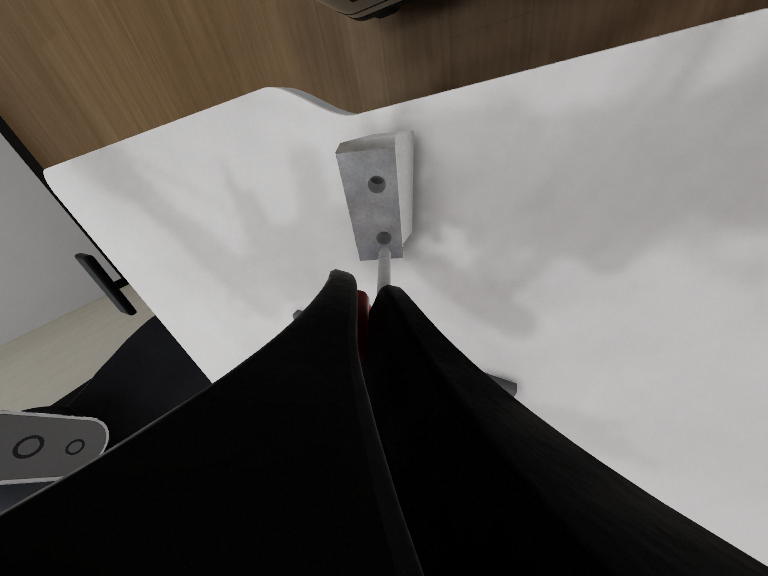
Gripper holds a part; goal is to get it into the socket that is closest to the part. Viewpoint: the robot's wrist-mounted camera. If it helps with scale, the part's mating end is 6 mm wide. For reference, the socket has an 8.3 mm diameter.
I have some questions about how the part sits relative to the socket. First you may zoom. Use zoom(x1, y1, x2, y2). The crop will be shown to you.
zoom(350, 200, 450, 300)
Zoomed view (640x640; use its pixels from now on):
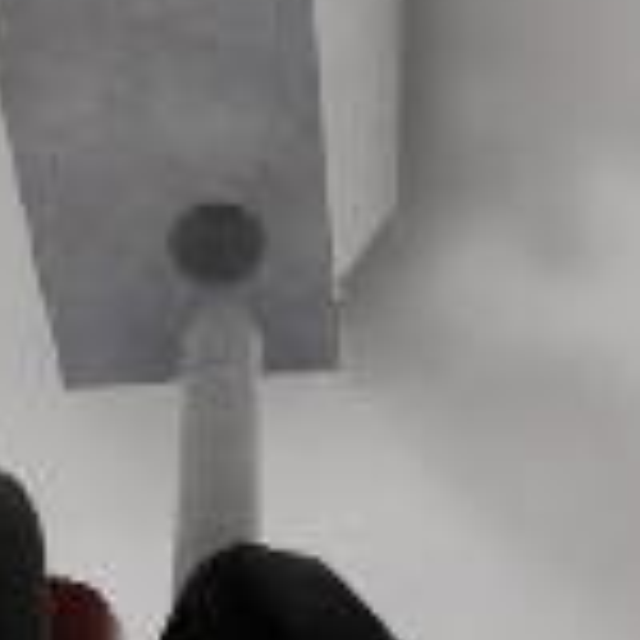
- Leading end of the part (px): x=223, y=309
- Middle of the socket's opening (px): x=217, y=244
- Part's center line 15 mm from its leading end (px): x=219, y=446
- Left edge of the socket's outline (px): x=168, y=242
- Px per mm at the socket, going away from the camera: 9.9
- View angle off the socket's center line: 34.1 deg
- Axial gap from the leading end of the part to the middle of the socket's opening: 11.9 mm
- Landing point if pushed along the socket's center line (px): x=226, y=224

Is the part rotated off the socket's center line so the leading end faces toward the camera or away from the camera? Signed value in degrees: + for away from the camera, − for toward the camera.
-5.1

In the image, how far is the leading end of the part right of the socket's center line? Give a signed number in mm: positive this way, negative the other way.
0.7

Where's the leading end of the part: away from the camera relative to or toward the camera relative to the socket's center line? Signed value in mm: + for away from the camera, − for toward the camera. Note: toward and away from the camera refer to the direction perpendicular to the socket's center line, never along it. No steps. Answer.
-2.0
